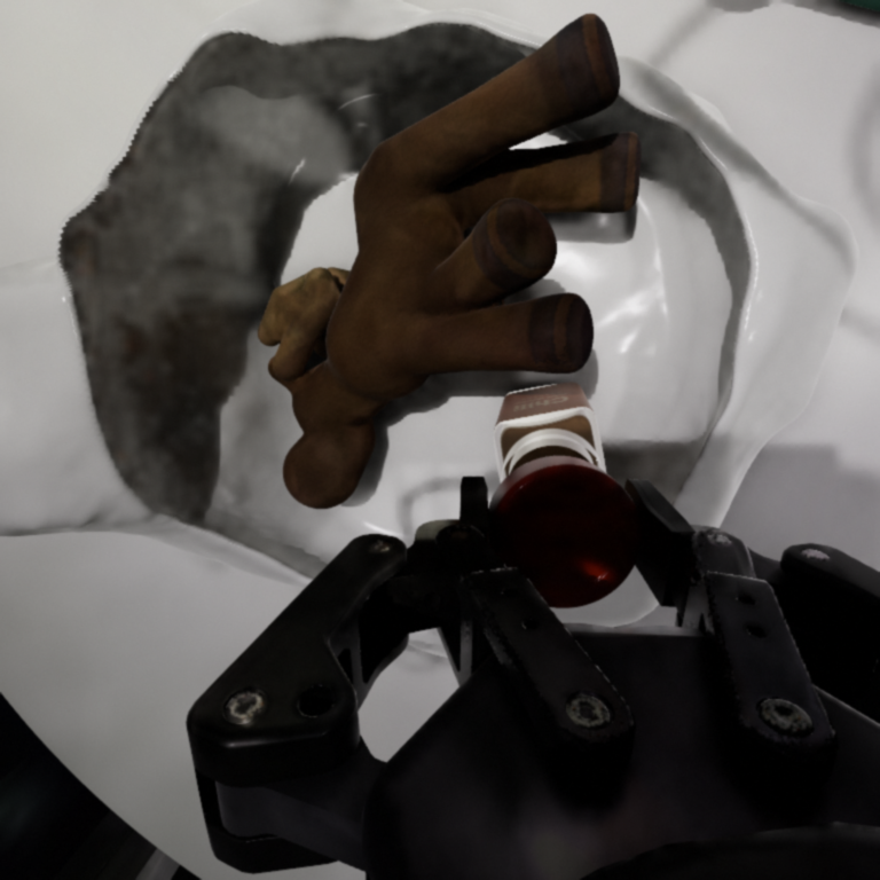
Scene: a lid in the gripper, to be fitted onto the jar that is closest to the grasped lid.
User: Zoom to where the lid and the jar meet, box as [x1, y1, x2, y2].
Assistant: [450, 380, 720, 650]
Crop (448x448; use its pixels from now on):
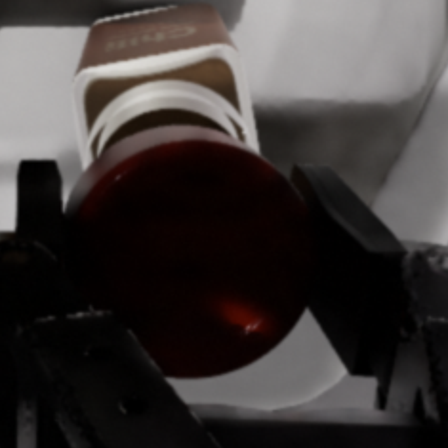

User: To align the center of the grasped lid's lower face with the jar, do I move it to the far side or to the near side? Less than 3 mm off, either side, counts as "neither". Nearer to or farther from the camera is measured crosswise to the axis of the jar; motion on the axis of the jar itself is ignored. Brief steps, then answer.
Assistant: Leading end at (176, 237), jar at (170, 179)
Gap along the axis ≈ 26.8 mm
Pushed straight on, it lands at (172, 187)
Its miss has a component of 8.5 px to the far side
Scale that way ≈ 4.27 px/mm
Offset = 8.5 / 4.27 = 2.0 mm
So: neither

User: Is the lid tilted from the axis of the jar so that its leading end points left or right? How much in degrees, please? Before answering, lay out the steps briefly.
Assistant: Leading end at (176, 237)
10 mm back along its center line: (186, 255)
If it were straight, that would be at (178, 260)
The difference has a component of 9.0 px right
At about 5.72 px/mm, that's 9.0 / 5.72 = 1.6 mm
Its rear end leans asin(1.6 / 10) = 9° that way, so its leading end points left
So: 9 degrees left

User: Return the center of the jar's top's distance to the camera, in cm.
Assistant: 19.1 cm

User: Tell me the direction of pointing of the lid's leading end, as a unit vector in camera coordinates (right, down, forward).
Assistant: [0.04, -0.15, 0.99]

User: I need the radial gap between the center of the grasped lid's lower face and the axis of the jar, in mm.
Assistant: 2.0
